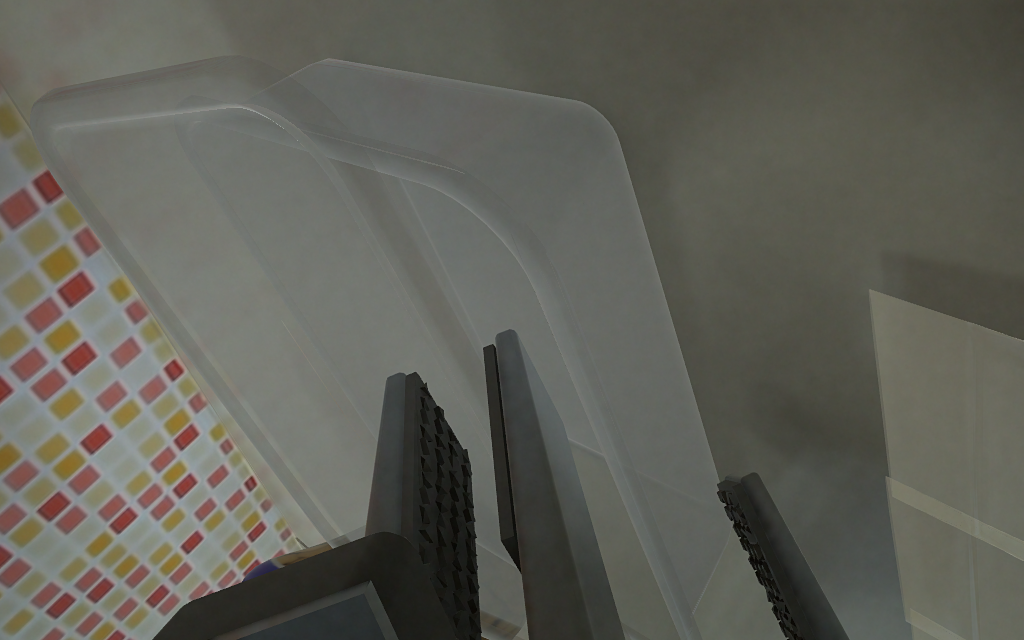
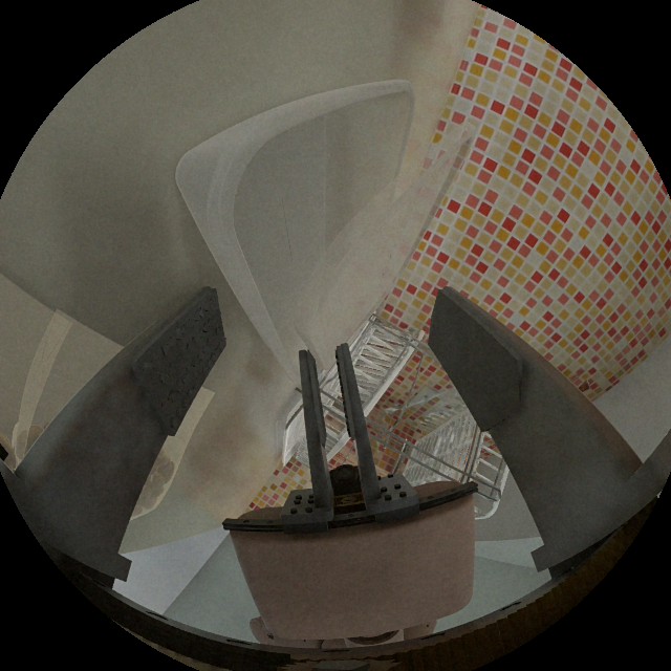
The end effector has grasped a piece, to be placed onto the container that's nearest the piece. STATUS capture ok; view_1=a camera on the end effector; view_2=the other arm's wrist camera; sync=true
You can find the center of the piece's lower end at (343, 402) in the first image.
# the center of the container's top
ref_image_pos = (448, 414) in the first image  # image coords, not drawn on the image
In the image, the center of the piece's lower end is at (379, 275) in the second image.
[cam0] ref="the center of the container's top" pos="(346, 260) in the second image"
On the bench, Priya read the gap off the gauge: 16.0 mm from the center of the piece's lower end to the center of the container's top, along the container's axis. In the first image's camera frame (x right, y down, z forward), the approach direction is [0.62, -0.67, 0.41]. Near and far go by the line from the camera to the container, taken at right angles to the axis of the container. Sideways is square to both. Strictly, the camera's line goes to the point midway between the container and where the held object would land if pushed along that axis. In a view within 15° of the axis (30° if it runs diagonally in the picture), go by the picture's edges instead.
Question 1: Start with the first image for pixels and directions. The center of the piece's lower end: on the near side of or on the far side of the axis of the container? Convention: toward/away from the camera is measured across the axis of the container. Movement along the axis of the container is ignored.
near side
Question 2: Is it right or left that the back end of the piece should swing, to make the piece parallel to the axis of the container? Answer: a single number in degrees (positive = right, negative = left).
0
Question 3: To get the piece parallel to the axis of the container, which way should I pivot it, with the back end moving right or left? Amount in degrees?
0°
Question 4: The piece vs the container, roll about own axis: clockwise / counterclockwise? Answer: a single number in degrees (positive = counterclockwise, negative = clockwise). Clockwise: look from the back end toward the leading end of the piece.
+9
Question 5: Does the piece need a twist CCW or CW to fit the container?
It needs a 9° twist CW.
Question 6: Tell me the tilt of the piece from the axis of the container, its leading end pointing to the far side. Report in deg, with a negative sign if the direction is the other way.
+7
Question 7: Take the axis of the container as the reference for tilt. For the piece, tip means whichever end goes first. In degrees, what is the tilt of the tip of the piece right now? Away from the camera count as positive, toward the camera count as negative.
+7°
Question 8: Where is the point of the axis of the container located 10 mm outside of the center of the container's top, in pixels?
(421, 443)
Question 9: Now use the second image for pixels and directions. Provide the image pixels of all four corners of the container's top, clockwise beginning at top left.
(178, 163), (423, 79), (372, 279), (297, 388)
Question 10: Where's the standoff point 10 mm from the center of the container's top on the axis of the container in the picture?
(363, 269)
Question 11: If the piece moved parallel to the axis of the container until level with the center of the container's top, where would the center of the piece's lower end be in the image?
(355, 262)
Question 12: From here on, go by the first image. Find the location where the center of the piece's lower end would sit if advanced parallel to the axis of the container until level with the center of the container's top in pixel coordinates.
(389, 356)
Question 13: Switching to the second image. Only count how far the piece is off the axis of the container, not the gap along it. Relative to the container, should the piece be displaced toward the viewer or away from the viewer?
Toward the viewer
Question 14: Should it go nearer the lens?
Yes
